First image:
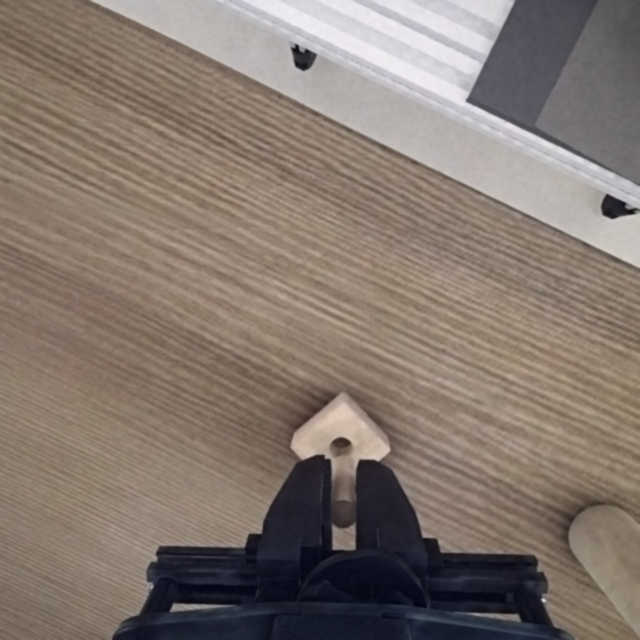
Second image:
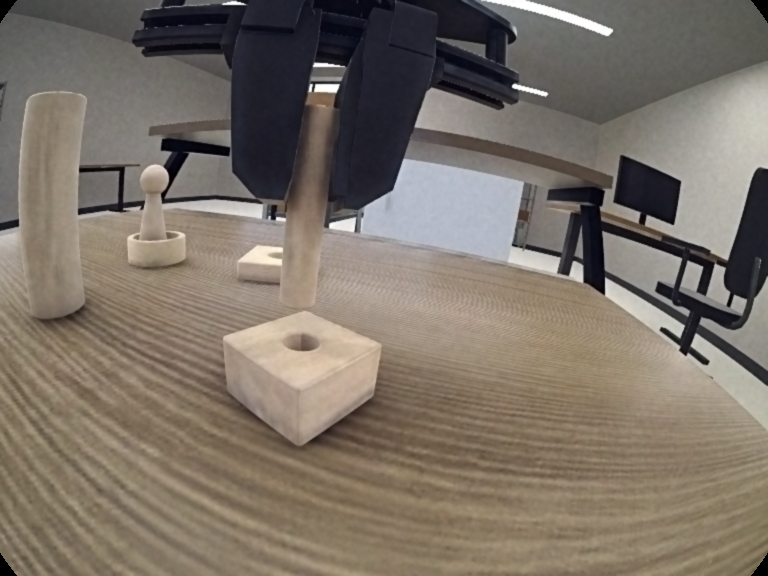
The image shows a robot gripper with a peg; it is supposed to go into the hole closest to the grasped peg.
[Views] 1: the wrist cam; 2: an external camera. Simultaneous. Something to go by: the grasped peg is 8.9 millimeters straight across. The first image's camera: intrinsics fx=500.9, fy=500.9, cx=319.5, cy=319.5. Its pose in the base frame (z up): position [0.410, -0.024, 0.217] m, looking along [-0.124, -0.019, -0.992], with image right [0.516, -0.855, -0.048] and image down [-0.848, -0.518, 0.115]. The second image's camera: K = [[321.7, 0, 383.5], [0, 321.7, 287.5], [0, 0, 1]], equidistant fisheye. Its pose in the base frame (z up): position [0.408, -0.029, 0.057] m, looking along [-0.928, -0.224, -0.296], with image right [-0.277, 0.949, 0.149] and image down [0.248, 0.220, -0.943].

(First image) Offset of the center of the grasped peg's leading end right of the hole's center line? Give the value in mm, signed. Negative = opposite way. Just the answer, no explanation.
1.5
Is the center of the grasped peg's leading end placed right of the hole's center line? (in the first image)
yes
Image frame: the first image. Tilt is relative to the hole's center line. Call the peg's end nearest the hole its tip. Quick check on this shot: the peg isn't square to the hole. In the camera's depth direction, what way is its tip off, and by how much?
Away from the camera, 5°
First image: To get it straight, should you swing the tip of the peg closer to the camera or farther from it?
closer
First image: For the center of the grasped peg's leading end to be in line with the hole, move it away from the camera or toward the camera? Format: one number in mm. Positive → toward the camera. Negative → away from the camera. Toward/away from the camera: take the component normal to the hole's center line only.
3.1
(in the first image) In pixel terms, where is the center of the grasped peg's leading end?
[344, 465]
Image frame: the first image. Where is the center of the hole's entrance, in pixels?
[341, 449]
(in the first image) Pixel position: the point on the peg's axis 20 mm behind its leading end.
[344, 483]
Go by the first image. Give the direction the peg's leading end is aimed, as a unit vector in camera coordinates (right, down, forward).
[0.06, -0.03, 1.00]
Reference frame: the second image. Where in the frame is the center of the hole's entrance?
[301, 340]
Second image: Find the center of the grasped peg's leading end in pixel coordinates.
[297, 302]
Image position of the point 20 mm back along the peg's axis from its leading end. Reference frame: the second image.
[304, 223]
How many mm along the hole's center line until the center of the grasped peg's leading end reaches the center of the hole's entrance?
9.1 mm
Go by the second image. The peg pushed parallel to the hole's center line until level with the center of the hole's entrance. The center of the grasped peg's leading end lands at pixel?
[295, 334]
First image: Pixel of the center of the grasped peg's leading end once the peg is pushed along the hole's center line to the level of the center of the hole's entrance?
[344, 456]
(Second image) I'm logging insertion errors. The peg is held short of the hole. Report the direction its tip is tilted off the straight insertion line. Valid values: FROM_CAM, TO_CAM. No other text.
FROM_CAM
